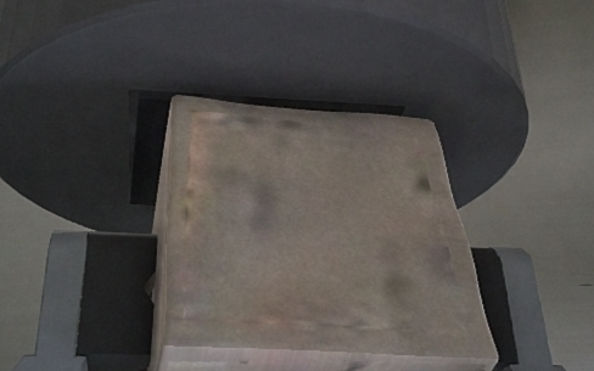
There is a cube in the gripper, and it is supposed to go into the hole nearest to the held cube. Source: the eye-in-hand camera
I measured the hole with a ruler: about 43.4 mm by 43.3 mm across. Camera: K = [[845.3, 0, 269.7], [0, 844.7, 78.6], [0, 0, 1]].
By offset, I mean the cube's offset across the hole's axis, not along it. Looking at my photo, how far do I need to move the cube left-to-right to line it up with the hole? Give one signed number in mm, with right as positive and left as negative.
-4.7 mm
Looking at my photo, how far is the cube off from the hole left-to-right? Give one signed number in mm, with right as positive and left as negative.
+4.7 mm
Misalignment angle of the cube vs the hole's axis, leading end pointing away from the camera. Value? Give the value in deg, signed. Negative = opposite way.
+15
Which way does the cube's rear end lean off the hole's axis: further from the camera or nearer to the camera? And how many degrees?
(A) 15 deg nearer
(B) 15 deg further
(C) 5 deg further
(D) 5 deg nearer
A
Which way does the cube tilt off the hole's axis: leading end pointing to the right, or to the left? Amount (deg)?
left, 3 deg
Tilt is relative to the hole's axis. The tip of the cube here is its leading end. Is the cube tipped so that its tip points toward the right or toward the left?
Its tip points toward the left.
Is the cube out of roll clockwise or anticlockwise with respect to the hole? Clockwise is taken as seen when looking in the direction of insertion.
clockwise
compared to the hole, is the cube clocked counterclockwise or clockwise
clockwise
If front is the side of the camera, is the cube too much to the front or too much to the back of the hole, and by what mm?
Too much to the front, 7.0 mm.
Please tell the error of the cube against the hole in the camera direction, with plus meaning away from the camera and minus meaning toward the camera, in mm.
-7.0 mm
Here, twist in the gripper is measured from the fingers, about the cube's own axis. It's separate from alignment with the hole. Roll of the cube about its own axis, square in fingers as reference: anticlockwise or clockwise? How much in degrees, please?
clockwise, 2 deg
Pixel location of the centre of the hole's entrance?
(253, 160)
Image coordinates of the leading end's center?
(281, 190)
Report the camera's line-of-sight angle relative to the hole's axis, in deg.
64 deg
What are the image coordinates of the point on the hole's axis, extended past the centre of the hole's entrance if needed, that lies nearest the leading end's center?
(253, 208)
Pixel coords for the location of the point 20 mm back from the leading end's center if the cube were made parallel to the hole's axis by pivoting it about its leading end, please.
(283, 312)
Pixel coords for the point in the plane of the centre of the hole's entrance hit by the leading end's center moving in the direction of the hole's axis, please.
(280, 141)
